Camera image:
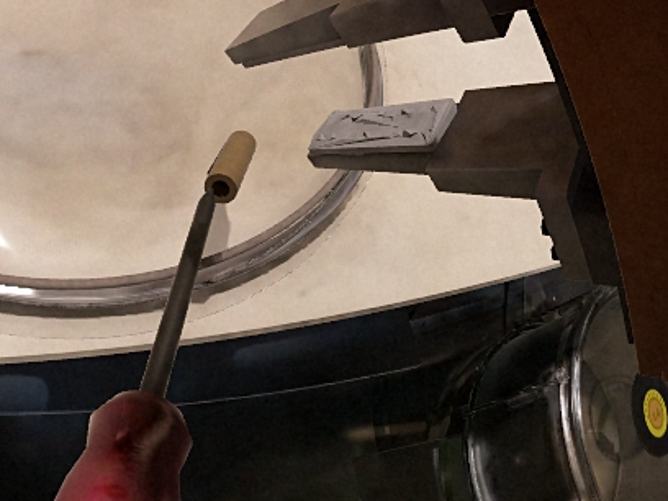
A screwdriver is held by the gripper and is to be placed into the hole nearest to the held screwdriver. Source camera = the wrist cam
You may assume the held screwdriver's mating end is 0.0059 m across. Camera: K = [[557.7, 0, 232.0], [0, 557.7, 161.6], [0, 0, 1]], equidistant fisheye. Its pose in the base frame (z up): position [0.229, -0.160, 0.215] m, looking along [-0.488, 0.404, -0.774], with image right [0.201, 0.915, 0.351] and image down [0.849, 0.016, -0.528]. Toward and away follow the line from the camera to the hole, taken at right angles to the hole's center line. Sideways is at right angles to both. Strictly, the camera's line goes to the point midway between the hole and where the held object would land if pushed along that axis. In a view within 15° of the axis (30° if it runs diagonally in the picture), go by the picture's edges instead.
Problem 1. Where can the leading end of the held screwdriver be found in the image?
(211, 189)
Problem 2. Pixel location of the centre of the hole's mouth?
(220, 189)
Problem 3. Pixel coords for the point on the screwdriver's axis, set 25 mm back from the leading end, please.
(198, 231)
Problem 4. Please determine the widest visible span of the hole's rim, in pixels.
19
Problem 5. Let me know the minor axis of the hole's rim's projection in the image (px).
16
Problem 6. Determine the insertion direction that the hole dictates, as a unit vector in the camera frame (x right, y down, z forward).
[0.20, -0.43, 0.88]
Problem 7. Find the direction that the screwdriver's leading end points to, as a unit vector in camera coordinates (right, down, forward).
[0.12, -0.49, 0.87]
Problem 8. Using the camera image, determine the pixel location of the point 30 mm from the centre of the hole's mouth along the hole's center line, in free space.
(198, 234)
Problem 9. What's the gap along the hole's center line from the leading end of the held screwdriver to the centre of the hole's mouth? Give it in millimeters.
2.6 mm
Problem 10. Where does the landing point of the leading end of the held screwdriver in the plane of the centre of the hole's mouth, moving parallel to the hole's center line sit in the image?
(212, 186)
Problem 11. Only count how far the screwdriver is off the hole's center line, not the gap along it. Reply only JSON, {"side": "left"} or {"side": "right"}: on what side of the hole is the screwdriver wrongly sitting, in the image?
{"side": "left"}
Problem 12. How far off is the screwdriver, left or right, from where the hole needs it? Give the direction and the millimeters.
2.8 mm left
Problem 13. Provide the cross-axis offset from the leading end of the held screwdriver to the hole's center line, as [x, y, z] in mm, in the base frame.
[1.4, 2.4, 0.5]
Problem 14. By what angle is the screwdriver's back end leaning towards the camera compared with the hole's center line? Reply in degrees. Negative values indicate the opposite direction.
-1
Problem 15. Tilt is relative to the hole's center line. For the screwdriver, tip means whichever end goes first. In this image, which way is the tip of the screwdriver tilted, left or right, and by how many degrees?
Left, 6 degrees
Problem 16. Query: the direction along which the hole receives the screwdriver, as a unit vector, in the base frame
[-0.75, 0.54, -0.38]
